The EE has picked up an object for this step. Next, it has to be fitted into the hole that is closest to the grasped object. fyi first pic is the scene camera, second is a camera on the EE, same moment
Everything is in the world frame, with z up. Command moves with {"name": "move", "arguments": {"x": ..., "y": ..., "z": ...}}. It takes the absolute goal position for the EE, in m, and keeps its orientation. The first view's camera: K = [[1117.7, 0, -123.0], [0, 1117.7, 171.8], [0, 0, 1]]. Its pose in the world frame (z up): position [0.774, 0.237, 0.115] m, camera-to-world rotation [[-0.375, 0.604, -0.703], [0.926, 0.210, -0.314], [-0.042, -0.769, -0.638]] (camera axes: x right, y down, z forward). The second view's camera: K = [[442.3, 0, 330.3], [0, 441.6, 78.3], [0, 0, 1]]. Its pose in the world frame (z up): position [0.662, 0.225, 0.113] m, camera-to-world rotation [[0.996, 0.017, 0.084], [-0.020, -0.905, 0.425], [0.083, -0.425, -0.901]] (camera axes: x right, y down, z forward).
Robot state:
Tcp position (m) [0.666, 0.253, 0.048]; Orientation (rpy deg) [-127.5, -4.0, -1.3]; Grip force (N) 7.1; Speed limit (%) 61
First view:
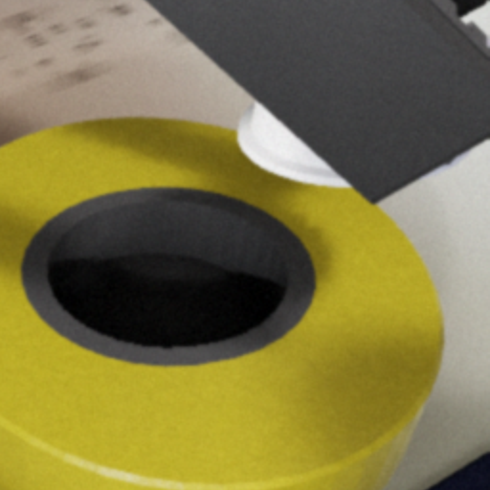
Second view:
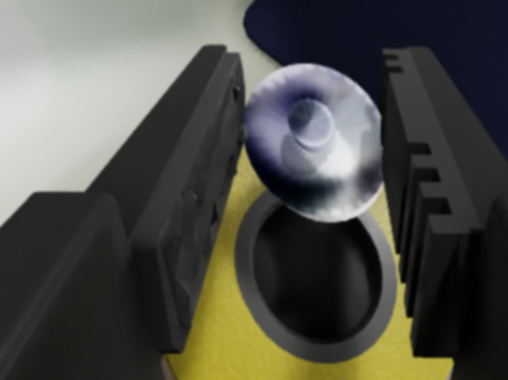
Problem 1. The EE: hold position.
{"name": "move", "arguments": {"x": 0.666, "y": 0.253, "z": 0.048}}
